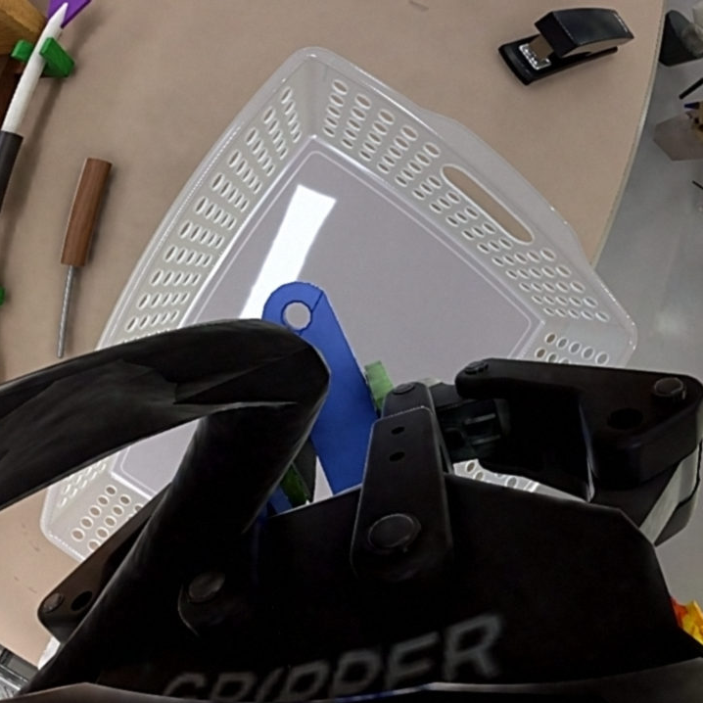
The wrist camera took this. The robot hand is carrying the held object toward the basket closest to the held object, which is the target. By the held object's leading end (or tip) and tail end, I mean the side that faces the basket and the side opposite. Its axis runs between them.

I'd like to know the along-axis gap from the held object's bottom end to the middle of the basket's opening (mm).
10.5 mm
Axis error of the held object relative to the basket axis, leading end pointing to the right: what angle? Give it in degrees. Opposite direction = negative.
4
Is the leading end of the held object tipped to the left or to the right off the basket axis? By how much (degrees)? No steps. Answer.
Right, 4°
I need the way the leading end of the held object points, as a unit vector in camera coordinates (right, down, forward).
[0.00, -0.24, 0.97]
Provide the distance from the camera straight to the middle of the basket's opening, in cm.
16.5 cm
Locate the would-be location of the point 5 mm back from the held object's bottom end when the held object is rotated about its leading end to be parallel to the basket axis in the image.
(342, 429)
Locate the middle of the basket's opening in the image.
(318, 458)
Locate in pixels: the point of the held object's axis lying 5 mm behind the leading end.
(341, 429)
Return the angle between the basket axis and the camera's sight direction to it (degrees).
28°
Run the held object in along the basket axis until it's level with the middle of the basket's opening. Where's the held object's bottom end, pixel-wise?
(339, 414)
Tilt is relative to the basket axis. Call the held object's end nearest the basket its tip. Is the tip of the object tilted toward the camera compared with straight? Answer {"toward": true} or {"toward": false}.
{"toward": false}
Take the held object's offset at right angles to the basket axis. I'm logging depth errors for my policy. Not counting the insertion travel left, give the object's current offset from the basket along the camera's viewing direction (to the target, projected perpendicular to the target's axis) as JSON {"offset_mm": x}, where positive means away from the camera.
{"offset_mm": -19.1}
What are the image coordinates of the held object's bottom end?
(341, 424)
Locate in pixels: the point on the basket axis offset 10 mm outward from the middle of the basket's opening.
(318, 470)
